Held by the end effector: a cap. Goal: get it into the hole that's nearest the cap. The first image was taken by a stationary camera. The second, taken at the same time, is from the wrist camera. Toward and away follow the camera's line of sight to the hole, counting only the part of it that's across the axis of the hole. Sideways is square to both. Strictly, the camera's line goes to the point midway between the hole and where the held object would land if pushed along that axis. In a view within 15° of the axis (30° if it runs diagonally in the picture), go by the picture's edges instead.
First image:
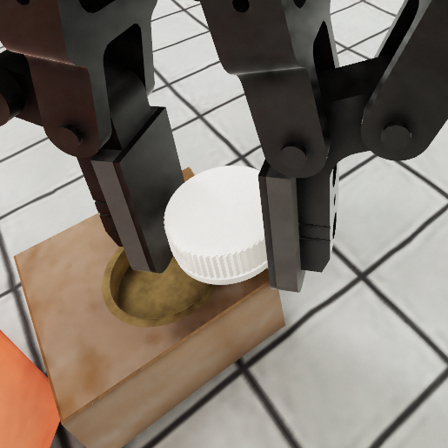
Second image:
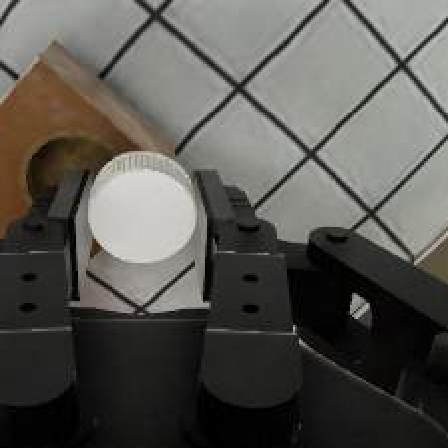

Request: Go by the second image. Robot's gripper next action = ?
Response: Move the cap 20.5 mm to the left and 5.7 mm away from the viewer. Then guide it straight in.
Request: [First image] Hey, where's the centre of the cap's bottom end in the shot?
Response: (230, 235)
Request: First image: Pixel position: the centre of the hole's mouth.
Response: (165, 266)
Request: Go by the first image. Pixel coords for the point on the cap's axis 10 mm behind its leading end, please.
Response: (224, 209)
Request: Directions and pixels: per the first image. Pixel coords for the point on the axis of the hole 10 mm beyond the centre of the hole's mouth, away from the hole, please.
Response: (156, 245)
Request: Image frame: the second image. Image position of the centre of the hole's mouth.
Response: (74, 182)
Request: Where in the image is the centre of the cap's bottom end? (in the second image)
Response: (142, 198)
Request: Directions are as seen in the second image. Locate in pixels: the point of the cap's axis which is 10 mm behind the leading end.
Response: (142, 215)
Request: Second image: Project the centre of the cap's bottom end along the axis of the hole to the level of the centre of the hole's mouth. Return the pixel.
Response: (142, 175)
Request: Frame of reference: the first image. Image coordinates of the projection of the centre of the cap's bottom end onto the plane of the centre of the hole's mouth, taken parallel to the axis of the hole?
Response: (239, 267)
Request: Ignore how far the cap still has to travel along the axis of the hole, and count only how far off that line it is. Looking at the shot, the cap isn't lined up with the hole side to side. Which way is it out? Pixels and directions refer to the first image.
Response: Right
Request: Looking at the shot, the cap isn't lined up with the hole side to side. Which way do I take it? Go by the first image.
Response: Left
